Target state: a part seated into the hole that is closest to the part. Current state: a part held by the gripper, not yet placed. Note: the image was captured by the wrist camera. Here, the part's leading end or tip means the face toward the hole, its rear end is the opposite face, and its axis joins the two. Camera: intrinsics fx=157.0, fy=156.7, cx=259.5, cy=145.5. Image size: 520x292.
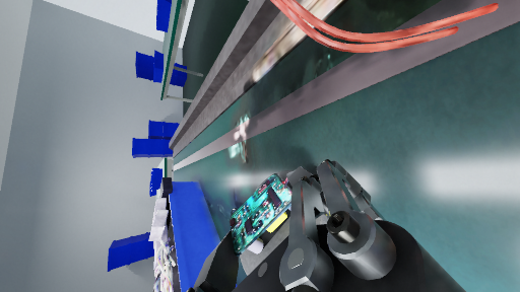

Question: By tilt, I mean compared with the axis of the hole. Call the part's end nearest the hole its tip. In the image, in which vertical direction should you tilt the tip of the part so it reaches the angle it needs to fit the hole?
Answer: Up
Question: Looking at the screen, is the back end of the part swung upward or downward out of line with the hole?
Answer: upward
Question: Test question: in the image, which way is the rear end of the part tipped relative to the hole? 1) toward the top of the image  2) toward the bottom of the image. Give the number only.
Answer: 1
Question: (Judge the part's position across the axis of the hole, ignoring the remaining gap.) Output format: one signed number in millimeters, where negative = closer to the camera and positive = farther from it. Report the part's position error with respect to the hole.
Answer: -11.3
